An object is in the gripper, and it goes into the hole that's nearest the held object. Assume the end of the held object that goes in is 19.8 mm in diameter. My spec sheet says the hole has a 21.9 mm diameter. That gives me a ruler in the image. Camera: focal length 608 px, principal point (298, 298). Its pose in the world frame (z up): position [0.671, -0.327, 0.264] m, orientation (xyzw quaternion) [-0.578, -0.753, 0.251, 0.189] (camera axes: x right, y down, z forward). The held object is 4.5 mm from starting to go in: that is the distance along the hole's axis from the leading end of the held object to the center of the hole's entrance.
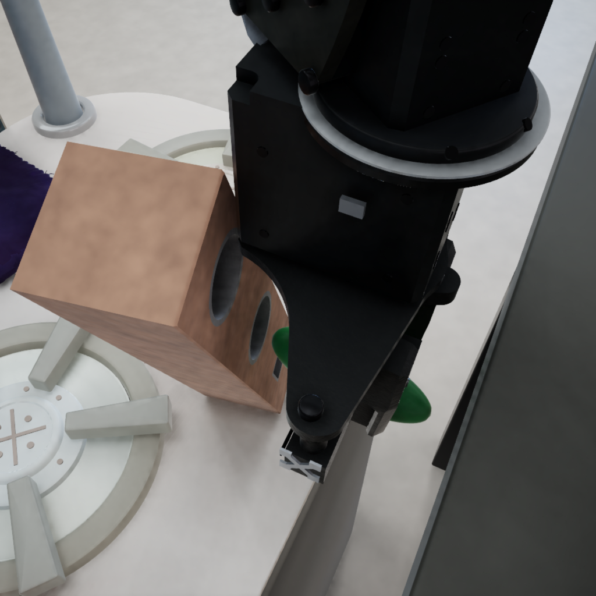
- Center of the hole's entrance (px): (260, 327)
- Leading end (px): (272, 335)
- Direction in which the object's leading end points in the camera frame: [-0.89, -0.45, 0.10]
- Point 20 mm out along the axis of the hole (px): (318, 340)
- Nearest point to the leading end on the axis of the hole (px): (273, 330)
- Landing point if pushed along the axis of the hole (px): (259, 332)
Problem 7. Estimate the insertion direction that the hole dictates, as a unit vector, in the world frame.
[0.00, -1.00, 0.00]
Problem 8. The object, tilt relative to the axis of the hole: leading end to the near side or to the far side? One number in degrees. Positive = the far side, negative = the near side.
-4
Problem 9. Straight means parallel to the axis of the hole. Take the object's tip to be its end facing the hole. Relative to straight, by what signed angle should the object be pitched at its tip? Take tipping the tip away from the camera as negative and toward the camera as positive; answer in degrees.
-4°
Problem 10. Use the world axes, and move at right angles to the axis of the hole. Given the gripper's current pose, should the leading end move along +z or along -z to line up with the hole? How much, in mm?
+z, 1.3 mm
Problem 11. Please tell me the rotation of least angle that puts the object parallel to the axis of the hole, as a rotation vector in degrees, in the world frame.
[11, 0, 10]
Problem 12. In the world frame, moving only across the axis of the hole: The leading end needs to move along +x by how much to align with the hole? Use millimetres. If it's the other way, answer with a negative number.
-0.9
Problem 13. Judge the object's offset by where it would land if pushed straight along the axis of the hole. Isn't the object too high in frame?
No
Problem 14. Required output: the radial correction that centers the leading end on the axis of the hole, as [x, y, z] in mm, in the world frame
[-0.9, 0.0, 1.3]
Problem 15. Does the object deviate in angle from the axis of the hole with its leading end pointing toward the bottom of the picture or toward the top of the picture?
Up
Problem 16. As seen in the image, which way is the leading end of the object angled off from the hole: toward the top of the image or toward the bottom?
top
